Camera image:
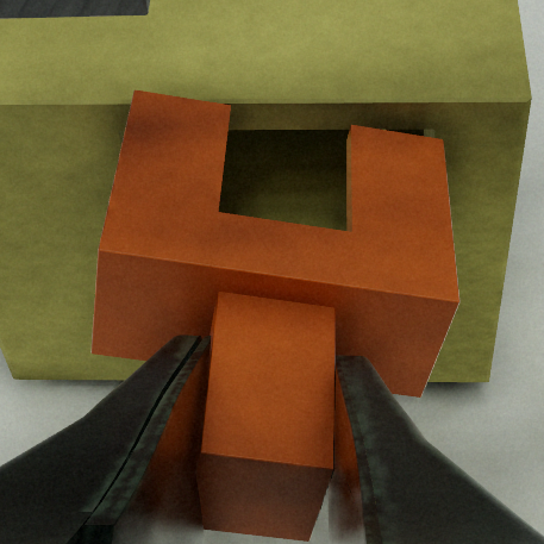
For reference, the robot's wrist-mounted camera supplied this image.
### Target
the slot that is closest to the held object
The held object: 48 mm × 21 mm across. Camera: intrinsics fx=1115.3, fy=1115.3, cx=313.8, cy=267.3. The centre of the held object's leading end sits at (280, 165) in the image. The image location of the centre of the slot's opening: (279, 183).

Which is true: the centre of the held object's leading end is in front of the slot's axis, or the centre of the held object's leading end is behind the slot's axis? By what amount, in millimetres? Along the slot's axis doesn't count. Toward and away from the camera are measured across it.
in front, 9.9 mm
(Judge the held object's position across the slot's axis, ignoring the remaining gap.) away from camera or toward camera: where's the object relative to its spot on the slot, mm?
toward camera, 9.9 mm
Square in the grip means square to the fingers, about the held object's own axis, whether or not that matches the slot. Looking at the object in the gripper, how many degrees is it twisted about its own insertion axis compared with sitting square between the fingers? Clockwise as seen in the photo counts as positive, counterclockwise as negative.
10°
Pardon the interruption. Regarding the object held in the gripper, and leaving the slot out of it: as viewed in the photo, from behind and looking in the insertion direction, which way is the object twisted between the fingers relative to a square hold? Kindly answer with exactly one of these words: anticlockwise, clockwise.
clockwise
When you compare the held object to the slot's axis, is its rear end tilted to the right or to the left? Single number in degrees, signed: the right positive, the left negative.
0
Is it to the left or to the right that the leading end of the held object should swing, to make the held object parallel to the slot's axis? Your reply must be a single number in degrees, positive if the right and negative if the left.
0
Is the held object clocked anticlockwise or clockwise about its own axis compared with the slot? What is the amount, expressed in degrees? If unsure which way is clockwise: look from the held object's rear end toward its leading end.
clockwise, 12°
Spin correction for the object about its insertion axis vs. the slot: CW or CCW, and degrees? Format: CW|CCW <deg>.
CCW 12
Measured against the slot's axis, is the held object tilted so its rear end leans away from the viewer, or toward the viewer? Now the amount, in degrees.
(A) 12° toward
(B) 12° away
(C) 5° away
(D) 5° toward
D
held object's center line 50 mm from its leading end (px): (264, 416)
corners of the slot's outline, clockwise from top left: (117, 130), (435, 129), (428, 231), (140, 231)
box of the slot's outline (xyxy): [117, 129, 435, 231]
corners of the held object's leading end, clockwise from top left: (134, 88), (443, 138), (410, 235), (124, 192)
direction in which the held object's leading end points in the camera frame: [0.02, -0.70, 0.71]
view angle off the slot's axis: 45°
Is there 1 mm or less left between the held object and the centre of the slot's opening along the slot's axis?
no
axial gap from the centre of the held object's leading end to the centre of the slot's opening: 6.0 mm
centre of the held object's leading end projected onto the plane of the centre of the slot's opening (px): (282, 140)
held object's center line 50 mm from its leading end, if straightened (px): (261, 435)
